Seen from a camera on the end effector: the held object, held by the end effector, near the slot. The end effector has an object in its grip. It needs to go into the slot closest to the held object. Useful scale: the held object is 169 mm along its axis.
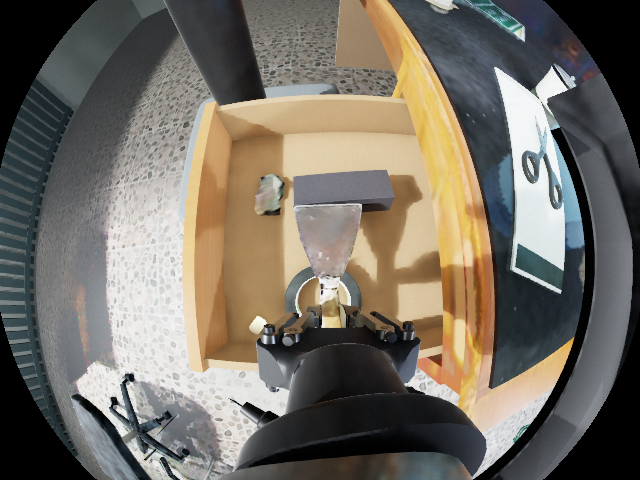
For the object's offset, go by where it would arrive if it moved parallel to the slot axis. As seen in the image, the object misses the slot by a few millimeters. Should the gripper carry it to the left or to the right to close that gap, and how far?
To the right, 16 mm

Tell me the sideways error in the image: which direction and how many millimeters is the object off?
Left, 16 mm

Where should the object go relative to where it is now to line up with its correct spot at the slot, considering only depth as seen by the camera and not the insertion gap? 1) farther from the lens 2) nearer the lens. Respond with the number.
1

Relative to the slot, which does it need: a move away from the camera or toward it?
away

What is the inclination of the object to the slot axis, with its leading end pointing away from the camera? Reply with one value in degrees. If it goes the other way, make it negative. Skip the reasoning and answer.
-15

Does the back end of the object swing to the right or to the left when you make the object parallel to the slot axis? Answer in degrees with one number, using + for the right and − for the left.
4

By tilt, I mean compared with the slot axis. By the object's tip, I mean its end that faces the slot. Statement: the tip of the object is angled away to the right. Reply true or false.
true

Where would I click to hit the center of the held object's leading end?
(327, 204)

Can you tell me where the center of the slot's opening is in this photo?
(342, 206)

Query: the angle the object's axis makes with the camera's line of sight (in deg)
73°

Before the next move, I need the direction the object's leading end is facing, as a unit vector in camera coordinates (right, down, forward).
[-0.03, -0.99, 0.15]

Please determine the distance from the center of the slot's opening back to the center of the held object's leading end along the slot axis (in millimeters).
11 mm

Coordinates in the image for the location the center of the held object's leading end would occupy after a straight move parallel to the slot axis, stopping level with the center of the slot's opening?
(326, 195)

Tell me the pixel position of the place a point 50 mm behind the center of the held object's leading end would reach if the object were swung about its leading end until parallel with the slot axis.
(332, 247)
